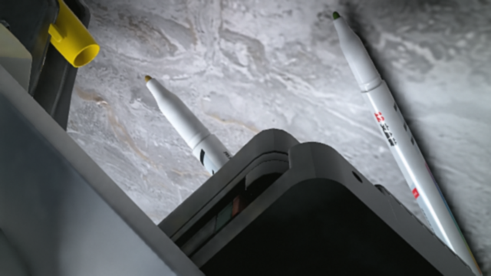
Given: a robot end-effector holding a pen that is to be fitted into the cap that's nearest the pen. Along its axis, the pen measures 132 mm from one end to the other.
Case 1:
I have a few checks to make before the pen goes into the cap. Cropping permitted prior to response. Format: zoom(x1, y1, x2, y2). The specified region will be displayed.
zoom(0, 0, 170, 170)
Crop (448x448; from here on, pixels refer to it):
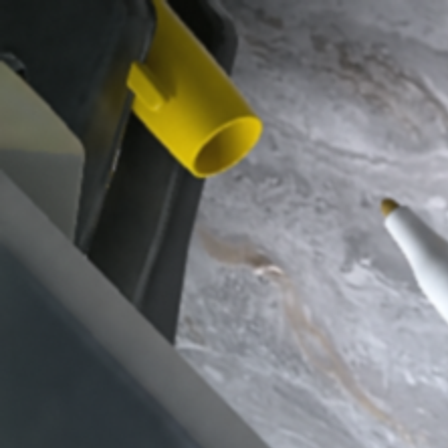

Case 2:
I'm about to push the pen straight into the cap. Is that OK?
No. Move the pen 11 mm to the left and 15 mm nearer to the camera. Then guide it straight in.

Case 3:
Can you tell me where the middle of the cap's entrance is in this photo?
(227, 147)

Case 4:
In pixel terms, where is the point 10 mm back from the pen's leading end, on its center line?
(429, 253)

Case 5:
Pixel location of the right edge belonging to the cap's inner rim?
(256, 122)

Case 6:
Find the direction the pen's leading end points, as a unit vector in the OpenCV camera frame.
[-0.65, -0.74, 0.17]

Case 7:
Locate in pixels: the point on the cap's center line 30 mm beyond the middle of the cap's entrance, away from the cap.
(377, 321)

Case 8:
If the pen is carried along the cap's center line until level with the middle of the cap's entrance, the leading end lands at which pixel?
(323, 132)

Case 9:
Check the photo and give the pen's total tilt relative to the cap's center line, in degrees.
1
